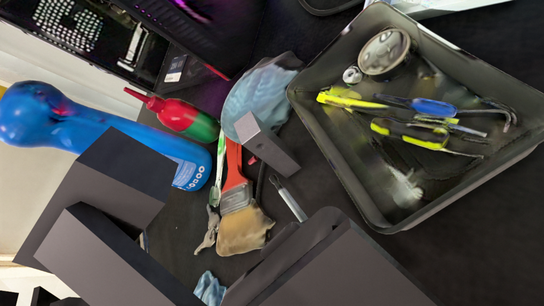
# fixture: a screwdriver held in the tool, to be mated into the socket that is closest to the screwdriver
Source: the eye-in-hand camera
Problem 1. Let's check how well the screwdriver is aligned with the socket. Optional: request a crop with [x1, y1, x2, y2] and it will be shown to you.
[220, 120, 320, 220]
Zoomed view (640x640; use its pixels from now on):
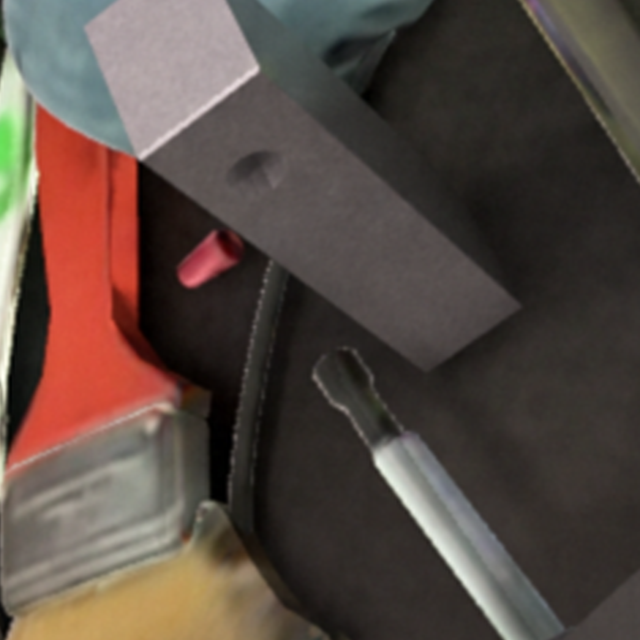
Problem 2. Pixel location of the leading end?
(331, 360)
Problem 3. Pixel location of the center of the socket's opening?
(256, 174)
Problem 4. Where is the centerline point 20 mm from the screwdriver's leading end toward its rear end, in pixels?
(422, 482)
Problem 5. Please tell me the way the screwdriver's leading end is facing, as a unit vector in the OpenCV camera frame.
[-0.55, -0.69, 0.48]
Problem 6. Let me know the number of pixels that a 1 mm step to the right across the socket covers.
7.7
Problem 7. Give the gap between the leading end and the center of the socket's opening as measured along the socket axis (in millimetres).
25
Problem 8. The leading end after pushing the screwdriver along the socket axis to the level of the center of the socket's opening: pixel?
(266, 219)
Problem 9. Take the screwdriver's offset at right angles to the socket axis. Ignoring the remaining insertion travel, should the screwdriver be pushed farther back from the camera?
No.
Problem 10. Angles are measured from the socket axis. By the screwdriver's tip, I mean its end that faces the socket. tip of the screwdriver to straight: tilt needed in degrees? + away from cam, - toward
+8.6°
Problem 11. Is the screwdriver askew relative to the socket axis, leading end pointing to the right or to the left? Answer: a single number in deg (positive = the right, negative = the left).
-10.8
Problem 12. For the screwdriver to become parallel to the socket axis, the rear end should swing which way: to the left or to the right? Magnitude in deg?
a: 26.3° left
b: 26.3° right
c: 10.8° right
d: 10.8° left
d
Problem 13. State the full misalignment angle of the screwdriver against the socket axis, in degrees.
13.8
